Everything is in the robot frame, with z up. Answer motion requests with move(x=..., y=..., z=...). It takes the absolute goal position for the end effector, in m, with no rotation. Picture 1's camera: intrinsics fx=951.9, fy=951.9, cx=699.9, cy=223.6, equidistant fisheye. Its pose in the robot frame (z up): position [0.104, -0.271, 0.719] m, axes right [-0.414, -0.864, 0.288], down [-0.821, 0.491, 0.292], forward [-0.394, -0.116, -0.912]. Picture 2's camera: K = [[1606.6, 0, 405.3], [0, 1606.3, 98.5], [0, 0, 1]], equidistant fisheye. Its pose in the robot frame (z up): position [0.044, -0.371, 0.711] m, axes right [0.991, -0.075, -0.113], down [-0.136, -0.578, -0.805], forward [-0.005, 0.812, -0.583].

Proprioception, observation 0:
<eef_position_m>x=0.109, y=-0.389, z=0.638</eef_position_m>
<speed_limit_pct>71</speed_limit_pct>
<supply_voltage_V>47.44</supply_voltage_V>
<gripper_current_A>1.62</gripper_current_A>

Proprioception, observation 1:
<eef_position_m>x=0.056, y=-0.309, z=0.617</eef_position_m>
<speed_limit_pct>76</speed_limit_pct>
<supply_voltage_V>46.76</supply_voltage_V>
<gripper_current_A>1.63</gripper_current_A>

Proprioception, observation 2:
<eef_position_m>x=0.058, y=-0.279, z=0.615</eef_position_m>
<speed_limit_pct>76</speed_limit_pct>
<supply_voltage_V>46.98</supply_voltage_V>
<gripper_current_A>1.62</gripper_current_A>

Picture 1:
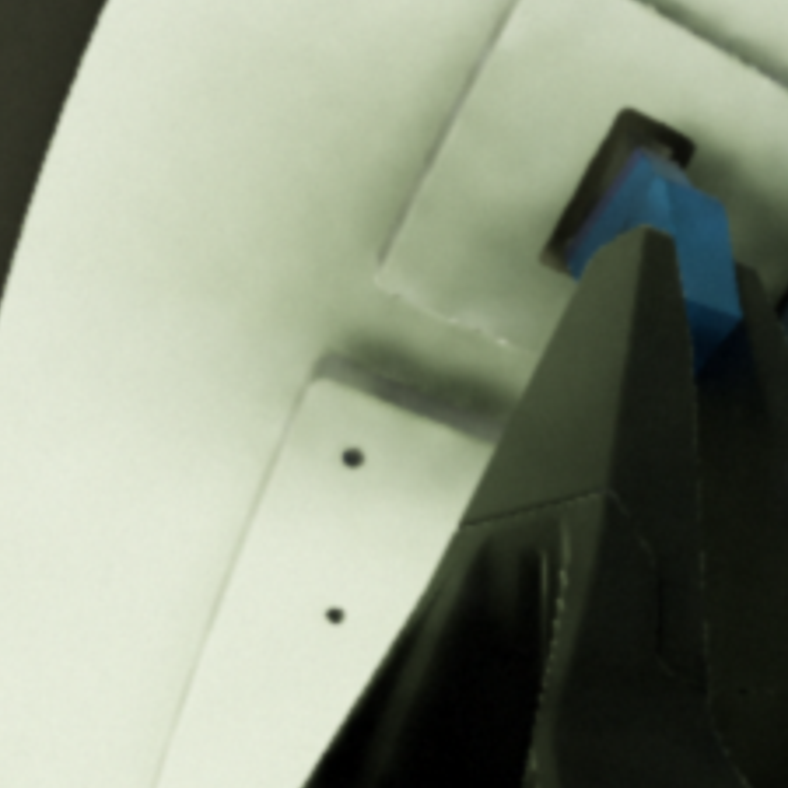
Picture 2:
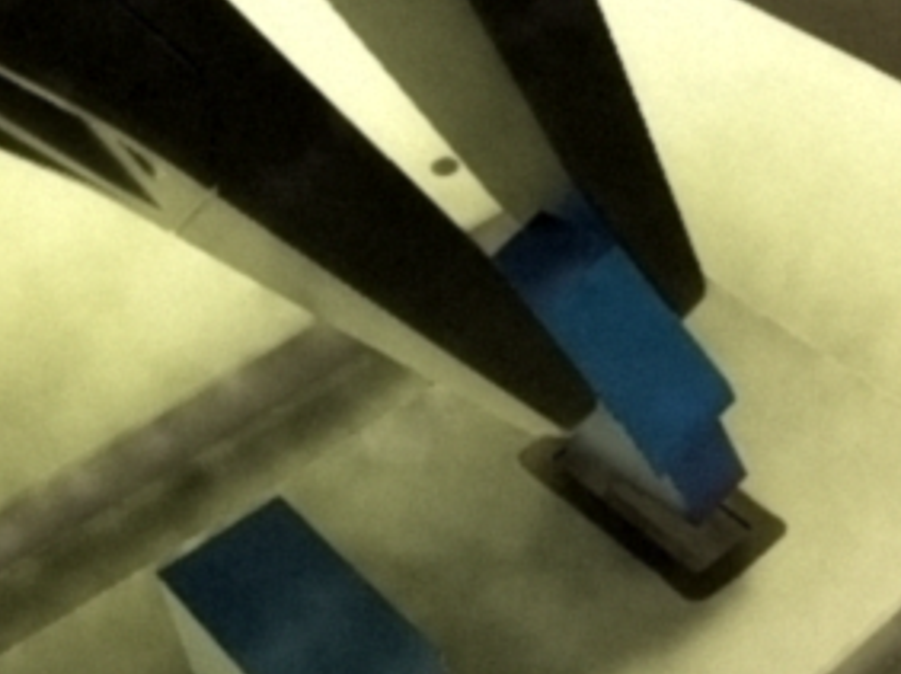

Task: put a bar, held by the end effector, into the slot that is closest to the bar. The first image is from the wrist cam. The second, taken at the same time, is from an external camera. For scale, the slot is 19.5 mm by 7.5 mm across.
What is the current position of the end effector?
x=0.058, y=-0.279, z=0.615
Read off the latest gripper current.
1.62 A
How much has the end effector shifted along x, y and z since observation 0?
x=-0.051, y=0.110, z=-0.023
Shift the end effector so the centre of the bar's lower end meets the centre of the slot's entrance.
move(x=0.058, y=-0.280, z=0.611)
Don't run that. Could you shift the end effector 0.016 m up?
move(x=0.058, y=-0.279, z=0.631)
